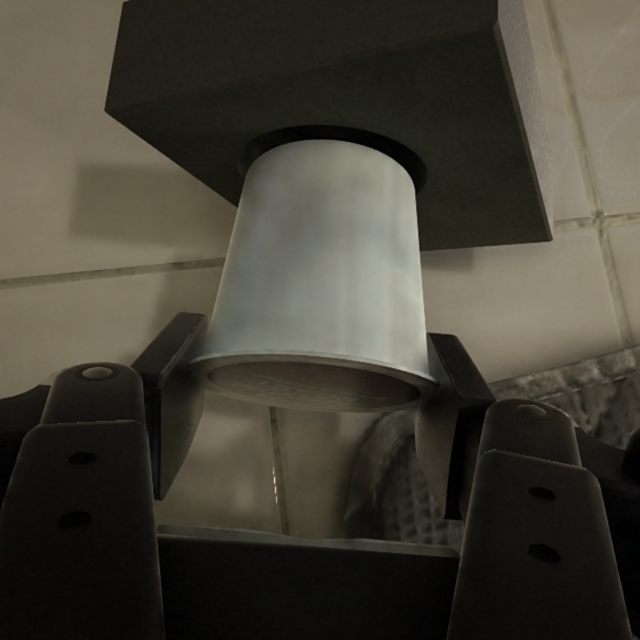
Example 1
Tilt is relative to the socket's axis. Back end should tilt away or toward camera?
away
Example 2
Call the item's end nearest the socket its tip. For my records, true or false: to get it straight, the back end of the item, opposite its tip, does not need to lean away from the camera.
False
